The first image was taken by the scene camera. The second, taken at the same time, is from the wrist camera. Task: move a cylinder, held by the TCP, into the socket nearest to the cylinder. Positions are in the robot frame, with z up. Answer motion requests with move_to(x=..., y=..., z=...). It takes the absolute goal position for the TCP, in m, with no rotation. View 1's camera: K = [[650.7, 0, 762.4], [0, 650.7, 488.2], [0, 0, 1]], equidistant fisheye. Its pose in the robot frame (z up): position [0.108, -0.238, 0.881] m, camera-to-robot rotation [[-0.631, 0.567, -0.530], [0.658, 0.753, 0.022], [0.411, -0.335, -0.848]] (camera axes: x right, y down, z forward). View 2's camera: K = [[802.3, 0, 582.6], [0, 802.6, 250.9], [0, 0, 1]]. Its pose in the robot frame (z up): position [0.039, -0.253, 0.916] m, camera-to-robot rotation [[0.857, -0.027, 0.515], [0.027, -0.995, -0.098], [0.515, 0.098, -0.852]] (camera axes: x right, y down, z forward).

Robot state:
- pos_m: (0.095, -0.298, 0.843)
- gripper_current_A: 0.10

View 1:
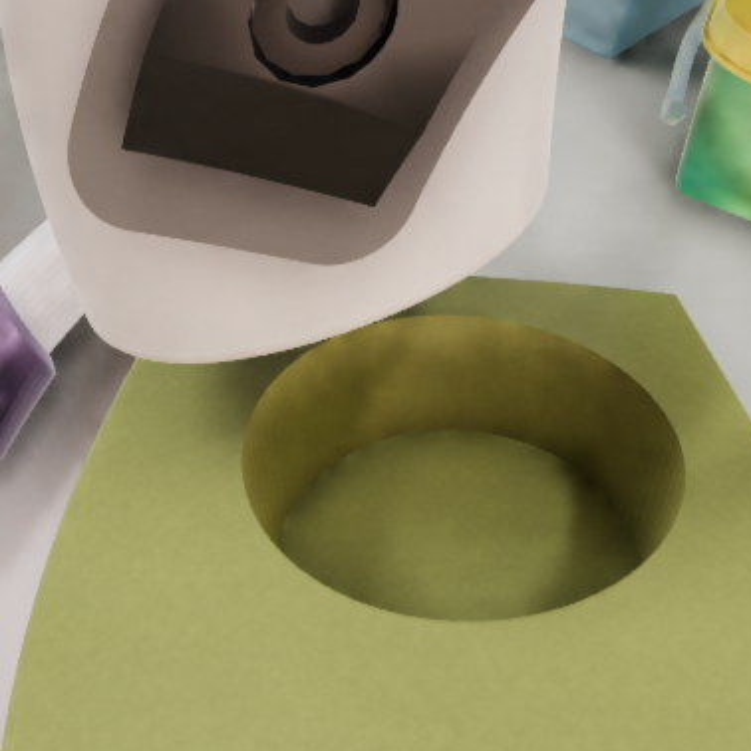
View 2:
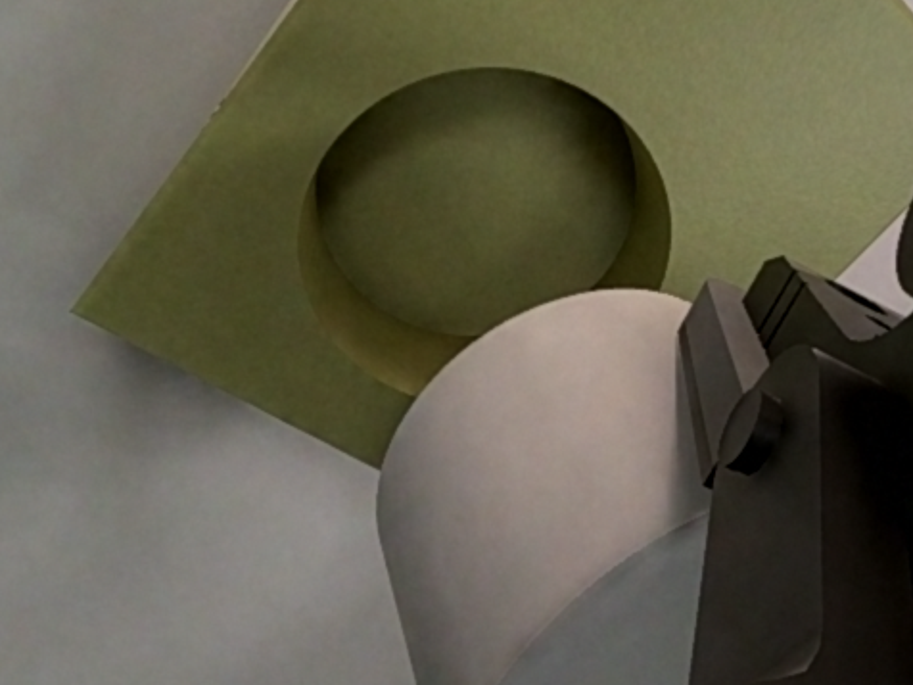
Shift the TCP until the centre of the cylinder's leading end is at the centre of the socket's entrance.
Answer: move_to(x=0.090, y=-0.271, z=0.825)
